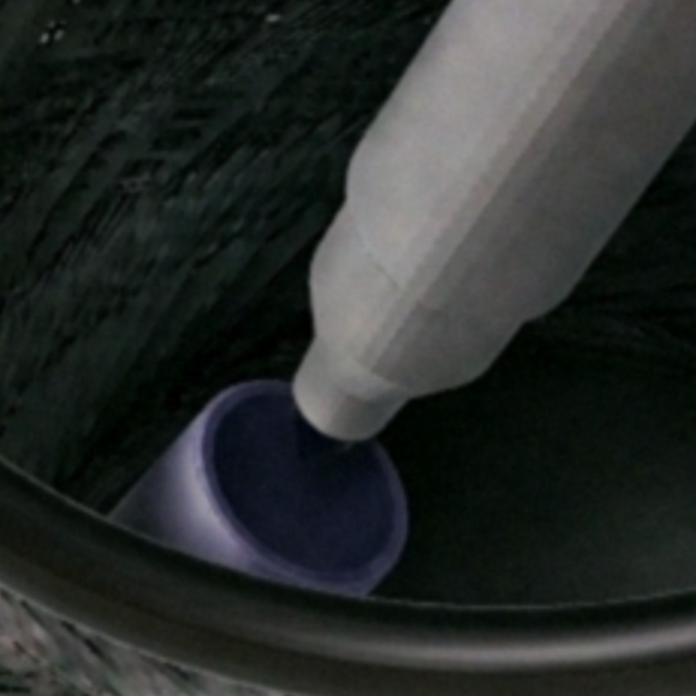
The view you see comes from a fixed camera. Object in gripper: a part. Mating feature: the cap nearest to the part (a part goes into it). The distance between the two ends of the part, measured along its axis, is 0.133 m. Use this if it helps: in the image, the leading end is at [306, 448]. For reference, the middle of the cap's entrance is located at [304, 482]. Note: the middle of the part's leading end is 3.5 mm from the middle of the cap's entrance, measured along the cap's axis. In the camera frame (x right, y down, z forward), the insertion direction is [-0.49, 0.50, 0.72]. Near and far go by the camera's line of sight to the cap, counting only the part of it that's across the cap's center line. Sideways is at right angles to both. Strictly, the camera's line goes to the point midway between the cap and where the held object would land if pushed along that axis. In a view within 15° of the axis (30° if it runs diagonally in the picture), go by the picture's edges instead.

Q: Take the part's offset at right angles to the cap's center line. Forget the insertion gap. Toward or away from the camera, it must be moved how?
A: Away from the camera

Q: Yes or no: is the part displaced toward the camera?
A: Yes

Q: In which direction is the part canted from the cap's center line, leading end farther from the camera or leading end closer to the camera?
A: farther

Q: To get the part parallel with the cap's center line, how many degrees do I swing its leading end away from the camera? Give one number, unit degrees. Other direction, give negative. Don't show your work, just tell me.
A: -7

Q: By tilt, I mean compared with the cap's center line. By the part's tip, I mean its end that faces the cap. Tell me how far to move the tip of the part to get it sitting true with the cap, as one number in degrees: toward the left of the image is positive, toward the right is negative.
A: 6°

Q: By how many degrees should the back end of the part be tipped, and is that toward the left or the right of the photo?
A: 6°, toward the right.
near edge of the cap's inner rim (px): [252, 536]
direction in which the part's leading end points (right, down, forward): [-0.35, 0.50, 0.79]
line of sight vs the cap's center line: 46°
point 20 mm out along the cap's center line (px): [465, 315]
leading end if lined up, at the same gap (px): [331, 454]
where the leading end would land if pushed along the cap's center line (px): [279, 476]
